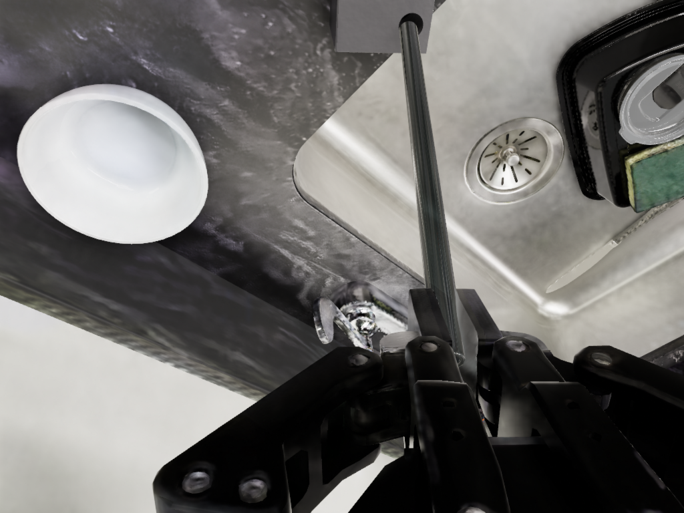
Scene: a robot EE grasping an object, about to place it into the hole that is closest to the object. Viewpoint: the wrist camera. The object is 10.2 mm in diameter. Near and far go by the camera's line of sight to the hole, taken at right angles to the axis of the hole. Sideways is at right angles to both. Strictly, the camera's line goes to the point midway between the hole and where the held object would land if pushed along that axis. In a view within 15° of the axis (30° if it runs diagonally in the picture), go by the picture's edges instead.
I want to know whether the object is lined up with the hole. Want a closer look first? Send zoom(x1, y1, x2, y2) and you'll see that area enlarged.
zoom(350, 0, 450, 100)
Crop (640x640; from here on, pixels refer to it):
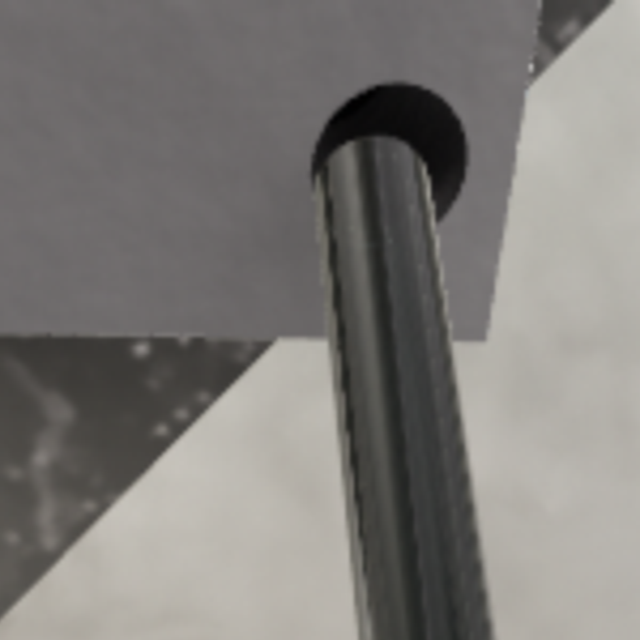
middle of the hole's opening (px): [389, 166]
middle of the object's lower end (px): [371, 192]
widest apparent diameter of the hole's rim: 171 px
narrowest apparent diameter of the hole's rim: 149 px
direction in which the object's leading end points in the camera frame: [0.02, -0.76, 0.65]
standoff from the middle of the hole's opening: 6.1 mm
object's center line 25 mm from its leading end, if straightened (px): [426, 294]
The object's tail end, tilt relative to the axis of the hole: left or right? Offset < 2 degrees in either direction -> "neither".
left
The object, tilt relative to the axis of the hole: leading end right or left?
right
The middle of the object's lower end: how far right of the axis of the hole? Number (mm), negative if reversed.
-2.4
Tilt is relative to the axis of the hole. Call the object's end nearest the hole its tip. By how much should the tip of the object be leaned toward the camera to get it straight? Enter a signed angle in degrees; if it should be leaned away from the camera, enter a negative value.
-3°
